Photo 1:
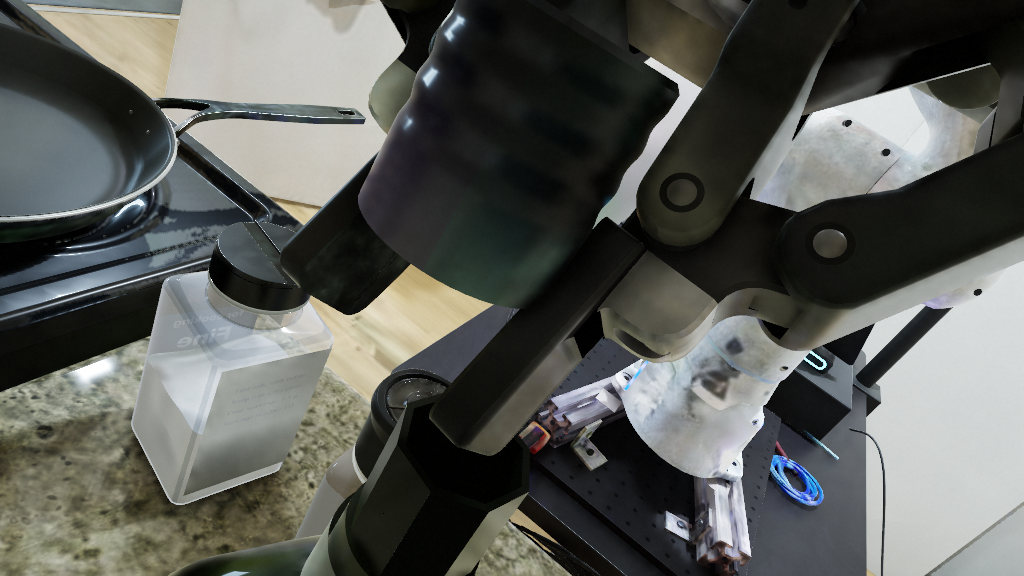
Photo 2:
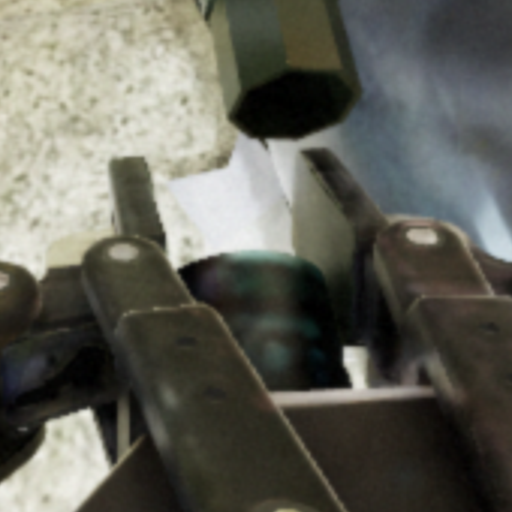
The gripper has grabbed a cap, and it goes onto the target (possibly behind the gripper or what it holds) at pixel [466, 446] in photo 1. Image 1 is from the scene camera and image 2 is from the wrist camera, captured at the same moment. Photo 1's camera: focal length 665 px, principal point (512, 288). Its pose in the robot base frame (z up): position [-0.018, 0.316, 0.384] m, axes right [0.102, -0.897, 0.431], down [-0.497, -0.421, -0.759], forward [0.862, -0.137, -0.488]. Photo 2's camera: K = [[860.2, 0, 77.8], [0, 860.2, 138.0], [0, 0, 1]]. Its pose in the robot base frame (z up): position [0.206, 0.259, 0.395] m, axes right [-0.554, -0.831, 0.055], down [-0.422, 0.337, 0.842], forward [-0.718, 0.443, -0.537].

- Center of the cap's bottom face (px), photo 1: (457, 242)
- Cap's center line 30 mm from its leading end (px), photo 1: (565, 53)
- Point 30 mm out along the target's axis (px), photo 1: (545, 318)
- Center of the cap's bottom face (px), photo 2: (237, 297)
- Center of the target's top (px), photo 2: (293, 106)
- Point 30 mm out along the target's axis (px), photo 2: (326, 249)
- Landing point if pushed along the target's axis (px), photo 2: (210, 133)
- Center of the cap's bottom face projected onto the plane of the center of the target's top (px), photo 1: (378, 402)
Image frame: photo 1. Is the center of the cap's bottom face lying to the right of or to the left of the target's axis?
Left
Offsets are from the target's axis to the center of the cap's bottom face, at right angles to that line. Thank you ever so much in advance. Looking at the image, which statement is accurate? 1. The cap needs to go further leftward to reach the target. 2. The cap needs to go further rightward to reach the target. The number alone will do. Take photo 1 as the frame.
2
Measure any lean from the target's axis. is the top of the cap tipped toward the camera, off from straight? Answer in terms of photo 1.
no
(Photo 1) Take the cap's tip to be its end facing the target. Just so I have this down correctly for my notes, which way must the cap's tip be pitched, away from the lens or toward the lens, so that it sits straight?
Away
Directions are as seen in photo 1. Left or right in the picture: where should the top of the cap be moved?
Left
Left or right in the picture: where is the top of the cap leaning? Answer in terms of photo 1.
Right
